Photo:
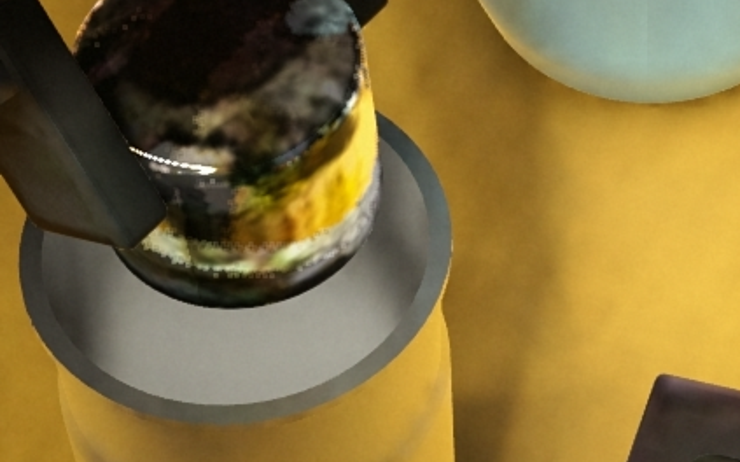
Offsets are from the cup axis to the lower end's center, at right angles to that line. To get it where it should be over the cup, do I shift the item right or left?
left
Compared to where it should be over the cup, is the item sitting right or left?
right
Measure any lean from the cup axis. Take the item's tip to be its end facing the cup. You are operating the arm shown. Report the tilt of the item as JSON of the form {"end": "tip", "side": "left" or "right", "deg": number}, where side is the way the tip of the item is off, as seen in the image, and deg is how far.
{"end": "tip", "side": "right", "deg": 2}
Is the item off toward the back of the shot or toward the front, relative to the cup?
Toward the back
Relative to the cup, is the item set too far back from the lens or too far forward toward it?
Too far back from the lens, 3.3 mm.
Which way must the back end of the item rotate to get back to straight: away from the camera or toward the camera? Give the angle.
Away from the camera, 2°
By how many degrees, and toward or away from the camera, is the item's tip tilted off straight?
2 degrees, away from the camera.
